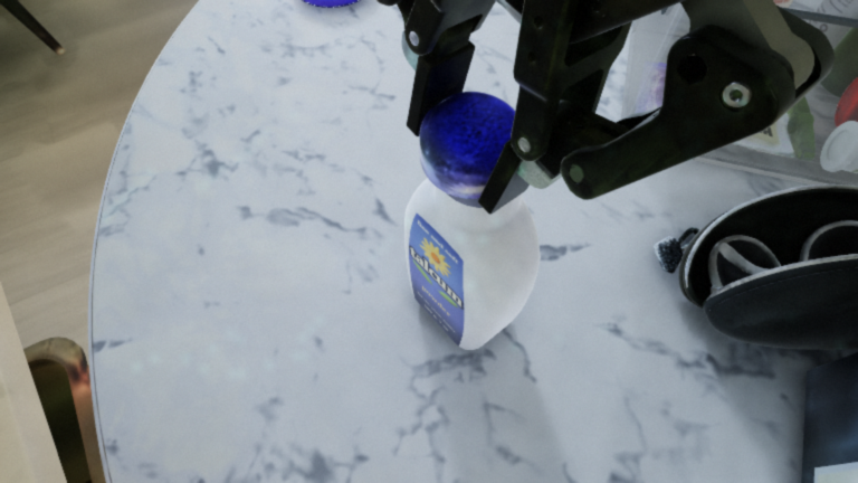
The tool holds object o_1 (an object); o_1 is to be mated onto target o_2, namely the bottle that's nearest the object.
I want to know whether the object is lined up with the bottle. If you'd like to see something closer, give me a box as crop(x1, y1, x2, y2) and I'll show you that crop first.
crop(370, 60, 590, 280)
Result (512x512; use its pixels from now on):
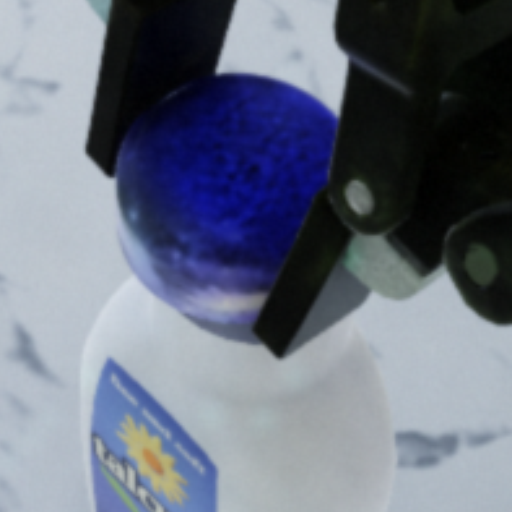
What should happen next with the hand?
Tilt the object's upper end 8.7° farther from the camera, pivoting on its lower end. Move the object 5.4 mm right and 4.0 mm closer to the camera. Then slide it straight on.
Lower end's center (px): [232, 220]
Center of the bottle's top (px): [259, 257]
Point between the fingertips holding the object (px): [217, 235]
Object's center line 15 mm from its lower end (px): [239, 170]
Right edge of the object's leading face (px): [349, 235]
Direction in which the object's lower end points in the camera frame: [0.00, 0.36, 0.93]
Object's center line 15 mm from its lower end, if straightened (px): [239, 159]
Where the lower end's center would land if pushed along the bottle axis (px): [230, 235]
